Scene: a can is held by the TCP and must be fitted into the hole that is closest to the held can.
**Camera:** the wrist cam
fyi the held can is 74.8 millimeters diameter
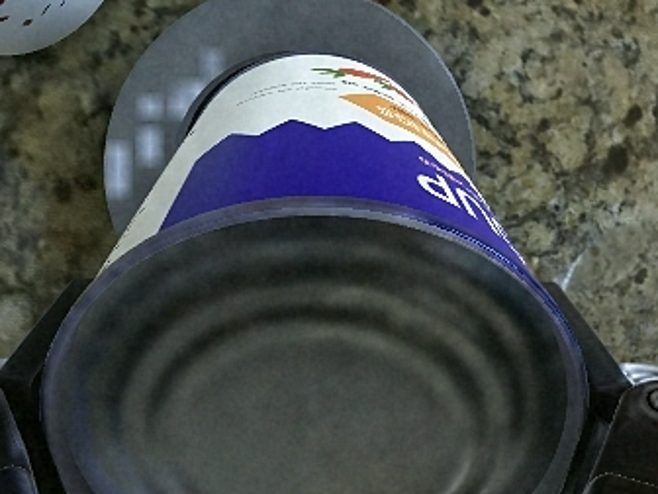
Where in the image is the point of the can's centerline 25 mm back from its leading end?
x=313, y=214
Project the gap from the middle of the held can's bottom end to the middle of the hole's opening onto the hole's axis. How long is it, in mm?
Hard to tell when looking along the axis: probably 14 to 35 mm. A side view would settle it.
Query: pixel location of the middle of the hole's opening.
x=291, y=172
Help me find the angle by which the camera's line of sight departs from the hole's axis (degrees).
6
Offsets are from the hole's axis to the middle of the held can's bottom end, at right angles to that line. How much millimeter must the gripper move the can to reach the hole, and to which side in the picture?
5.1 mm to the left
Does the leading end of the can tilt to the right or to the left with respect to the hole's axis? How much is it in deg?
4° right
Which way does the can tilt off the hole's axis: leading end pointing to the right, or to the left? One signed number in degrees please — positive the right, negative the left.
+4
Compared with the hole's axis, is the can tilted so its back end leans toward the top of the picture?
No
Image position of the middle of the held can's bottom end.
x=312, y=180
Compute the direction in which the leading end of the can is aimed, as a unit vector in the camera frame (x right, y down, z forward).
[0.04, -0.41, 0.91]
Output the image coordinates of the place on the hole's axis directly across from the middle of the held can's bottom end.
x=295, y=181
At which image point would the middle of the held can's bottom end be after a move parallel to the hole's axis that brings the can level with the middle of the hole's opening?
x=307, y=171
